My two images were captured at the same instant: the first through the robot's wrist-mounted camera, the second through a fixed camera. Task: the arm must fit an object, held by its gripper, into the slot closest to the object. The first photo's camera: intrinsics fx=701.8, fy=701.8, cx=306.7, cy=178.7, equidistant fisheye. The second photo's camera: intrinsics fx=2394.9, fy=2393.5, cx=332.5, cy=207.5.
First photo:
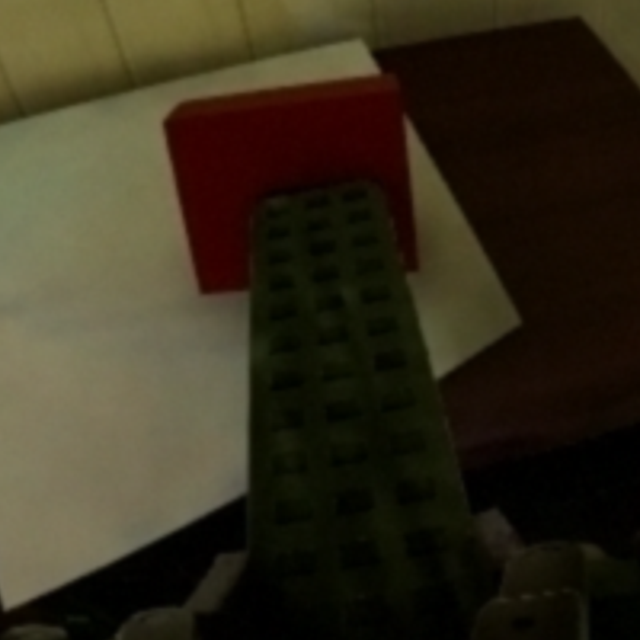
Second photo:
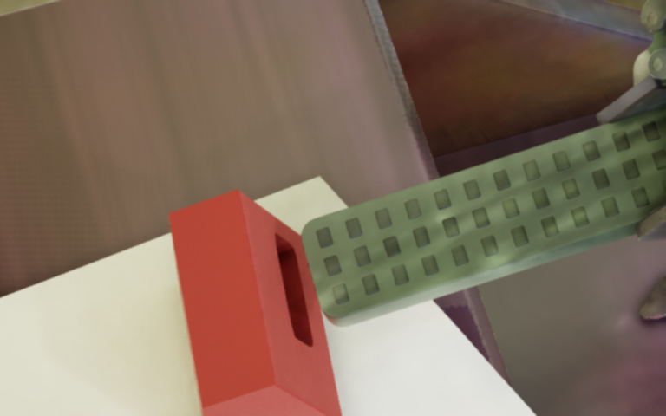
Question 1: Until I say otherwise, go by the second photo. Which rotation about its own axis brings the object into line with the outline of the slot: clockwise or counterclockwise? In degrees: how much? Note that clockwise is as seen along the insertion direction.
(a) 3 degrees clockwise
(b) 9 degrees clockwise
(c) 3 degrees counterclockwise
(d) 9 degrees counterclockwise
a

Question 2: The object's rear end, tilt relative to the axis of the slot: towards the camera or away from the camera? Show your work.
If it were straight, the object would be seen about 72° from end-on
It's seen about 84° from end-on
Its rear end leans 84 - 72 = 12° away from the camera, so its leading end points towards the camera
Answer: away

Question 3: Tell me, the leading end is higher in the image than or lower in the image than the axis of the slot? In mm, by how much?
2.1 mm higher

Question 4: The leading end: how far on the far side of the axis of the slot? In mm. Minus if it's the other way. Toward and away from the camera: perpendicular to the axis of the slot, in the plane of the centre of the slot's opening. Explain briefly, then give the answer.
The second photo: leading end at [313, 278], slot at [294, 290]
The first photo: leading end at [319, 208], slot at [323, 212]
Let g be the gap along the axis, d the offset away from the second photo's camera, and s the offset downward in the second photo
s ≈ -2.1 mm
In the second photo it looks 9.5 mm out along the axis: 0.95 g + 0.32 d = 9.5
In the first photo it looks -1.3 mm out along the axis: 0.38 g + 0.77 d + 0.51 s = -1.3
Solving: g = 12.1 mm, d = -6.3 mm
Answer: -6.3

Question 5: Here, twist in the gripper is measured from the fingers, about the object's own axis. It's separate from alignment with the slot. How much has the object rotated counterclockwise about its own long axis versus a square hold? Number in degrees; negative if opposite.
-1
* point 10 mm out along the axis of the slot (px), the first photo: [322, 222]
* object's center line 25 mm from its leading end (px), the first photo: [324, 249]
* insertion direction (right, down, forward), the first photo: [0.04, -0.33, 0.94]
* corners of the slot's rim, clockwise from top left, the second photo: [273, 231], [294, 246], [314, 350], [293, 336]
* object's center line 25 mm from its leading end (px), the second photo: [370, 260]
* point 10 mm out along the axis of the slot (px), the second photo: [315, 283]
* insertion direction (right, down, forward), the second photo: [-0.90, 0.31, 0.29]
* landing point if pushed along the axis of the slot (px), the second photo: [288, 287]
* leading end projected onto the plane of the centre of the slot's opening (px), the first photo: [320, 196]

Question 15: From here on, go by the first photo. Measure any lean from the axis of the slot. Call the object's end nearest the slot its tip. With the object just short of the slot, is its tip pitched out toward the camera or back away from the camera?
Out toward the camera

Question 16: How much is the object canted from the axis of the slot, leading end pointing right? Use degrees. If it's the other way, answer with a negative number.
-6

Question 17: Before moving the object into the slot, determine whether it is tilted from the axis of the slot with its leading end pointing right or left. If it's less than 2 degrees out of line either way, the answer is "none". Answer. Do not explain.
left
